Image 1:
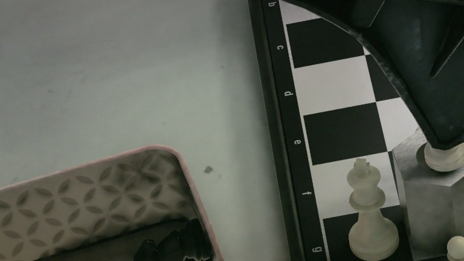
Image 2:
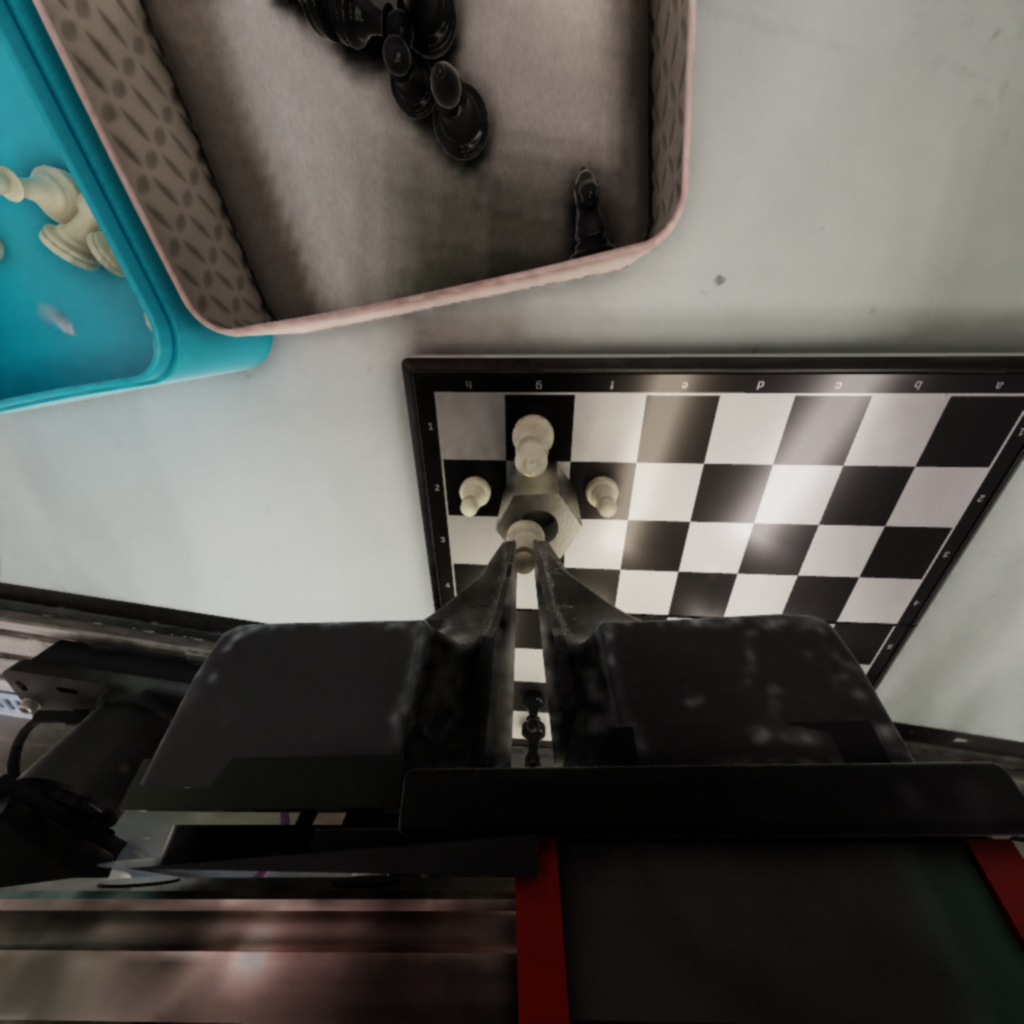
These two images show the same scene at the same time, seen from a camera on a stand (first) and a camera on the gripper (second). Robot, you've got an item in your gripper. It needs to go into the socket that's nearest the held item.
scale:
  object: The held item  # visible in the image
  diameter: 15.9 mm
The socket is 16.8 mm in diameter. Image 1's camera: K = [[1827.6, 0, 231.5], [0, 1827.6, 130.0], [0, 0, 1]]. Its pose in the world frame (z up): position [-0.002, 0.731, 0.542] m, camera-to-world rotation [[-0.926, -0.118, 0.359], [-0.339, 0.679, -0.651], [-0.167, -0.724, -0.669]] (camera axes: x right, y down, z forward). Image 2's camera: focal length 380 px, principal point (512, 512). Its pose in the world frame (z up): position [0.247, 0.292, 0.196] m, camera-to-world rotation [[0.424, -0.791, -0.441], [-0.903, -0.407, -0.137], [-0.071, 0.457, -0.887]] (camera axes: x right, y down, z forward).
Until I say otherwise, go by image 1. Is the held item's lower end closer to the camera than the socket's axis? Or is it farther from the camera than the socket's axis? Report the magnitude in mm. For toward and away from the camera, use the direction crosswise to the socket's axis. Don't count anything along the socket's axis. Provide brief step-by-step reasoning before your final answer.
Image 1: leading end at (446, 157), socket at (438, 154)
Image 2: leading end at (525, 536), socket at (538, 528)
Let g be the gap along the axis, d the offset away from image 1's camera, and s the offset to the right in image 1
s ≈ 3.0 mm
In image 1 it looks -1.5 mm out along the axis: 0.72 g + 0.69 d = -1.5
In image 2 it looks -5.2 mm across the axis (right is positive): 0.99 d - 0.1 s = -5.2
Solving: g = 2.7 mm, d = -4.9 mm
Final answer: closer, 4.9 mm
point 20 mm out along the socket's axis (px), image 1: (433, 116)
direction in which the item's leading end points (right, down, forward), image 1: [0.19, 0.72, 0.66]
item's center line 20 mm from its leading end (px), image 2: (523, 562)
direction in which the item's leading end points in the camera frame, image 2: [0.07, -0.44, 0.90]
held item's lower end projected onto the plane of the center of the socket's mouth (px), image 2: (526, 532)
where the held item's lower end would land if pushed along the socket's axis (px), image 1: (447, 162)
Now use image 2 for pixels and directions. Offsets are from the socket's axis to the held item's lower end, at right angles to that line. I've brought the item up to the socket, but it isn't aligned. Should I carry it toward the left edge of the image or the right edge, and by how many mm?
The right edge, 5.1 mm
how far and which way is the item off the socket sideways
5.1 mm left
